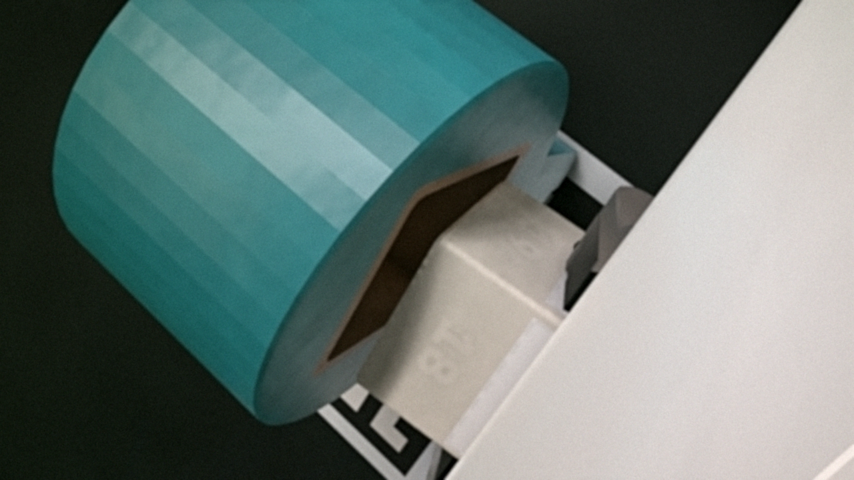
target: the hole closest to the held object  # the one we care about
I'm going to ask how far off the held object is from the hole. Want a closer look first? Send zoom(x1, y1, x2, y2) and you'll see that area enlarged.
zoom(180, 50, 610, 480)
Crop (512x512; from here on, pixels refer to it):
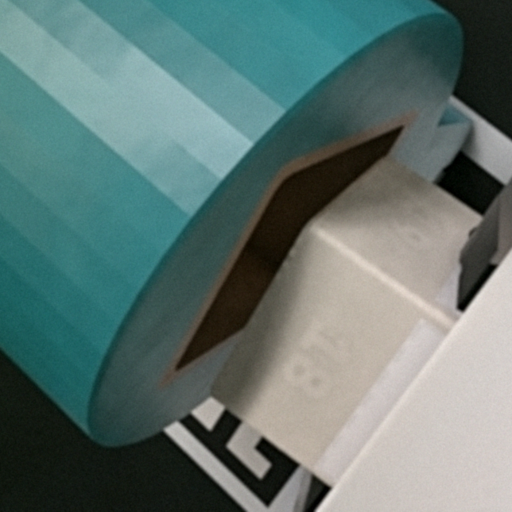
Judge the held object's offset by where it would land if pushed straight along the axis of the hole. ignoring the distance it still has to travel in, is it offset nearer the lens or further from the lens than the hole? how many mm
nearer the lens, 2.8 mm
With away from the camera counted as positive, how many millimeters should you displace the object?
2.8 mm
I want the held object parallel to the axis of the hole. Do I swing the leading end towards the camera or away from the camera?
Away
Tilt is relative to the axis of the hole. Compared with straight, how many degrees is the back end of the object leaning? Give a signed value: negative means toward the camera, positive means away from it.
+6°
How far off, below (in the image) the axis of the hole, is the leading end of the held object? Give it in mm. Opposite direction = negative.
+2.0
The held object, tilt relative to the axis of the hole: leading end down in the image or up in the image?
Down
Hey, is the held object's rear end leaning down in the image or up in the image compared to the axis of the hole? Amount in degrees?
Up, 5°
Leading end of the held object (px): (300, 268)
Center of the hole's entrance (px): (293, 244)
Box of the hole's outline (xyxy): [169, 122, 408, 376]
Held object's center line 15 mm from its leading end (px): (391, 332)
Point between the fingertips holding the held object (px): (459, 347)
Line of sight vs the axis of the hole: 76°
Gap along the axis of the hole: 3.5 mm
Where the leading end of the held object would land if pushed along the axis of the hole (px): (280, 251)
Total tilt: 8°
